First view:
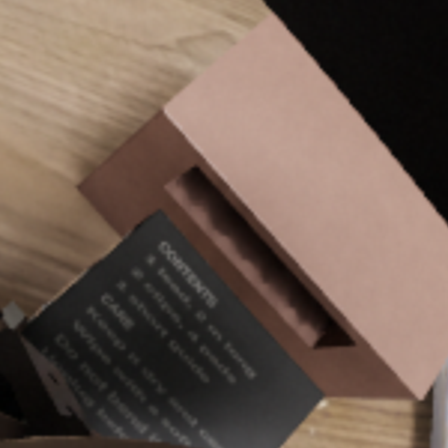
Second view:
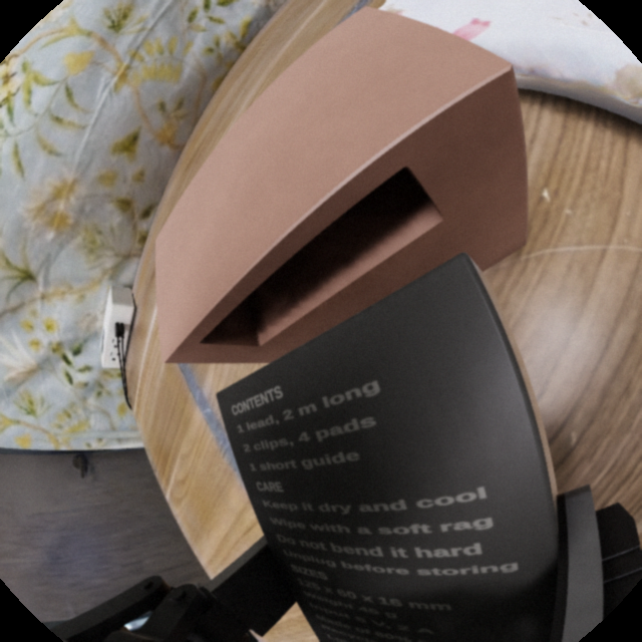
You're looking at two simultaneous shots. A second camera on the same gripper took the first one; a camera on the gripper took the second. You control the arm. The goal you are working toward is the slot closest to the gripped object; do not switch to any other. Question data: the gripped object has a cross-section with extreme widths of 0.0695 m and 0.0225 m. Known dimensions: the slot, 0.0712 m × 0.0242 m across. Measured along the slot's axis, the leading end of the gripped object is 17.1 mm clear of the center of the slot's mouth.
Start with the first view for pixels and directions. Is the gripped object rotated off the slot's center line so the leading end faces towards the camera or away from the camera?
towards
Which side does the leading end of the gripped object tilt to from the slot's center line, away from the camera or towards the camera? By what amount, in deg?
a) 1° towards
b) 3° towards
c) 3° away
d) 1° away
b
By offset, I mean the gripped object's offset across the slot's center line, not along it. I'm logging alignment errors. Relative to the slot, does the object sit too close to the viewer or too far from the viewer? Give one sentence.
It sits too close to the viewer.
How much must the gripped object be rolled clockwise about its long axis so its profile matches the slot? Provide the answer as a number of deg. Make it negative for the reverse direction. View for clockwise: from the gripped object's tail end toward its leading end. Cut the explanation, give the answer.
+3
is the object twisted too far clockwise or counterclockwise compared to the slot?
counterclockwise
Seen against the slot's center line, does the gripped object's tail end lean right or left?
left
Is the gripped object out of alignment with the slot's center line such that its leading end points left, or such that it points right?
right
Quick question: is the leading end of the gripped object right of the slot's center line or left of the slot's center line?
right
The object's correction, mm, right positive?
-1.7 mm
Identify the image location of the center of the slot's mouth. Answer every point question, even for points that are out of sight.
(259, 265)
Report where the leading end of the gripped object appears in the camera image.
(230, 309)
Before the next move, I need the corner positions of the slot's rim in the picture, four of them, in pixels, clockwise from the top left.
(163, 186), (196, 164), (357, 345), (311, 348)
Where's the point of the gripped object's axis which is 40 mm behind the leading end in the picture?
(129, 408)
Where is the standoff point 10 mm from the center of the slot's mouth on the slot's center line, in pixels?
(239, 289)
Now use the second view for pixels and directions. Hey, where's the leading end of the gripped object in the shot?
(329, 345)
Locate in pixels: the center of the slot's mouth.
(307, 285)
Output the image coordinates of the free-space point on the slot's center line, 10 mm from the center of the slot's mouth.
(320, 320)
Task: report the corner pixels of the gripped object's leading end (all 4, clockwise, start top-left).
(214, 393), (464, 248), (485, 275), (274, 382)
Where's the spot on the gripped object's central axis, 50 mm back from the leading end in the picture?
(400, 547)
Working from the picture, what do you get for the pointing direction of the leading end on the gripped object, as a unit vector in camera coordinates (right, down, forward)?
[-0.32, -0.91, 0.28]
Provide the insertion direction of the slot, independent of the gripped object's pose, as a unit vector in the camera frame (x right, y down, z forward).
[-0.32, -0.88, 0.35]
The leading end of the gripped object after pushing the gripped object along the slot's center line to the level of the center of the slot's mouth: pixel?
(305, 281)
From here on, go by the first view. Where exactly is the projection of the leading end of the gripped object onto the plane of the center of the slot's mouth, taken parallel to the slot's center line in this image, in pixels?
(265, 267)
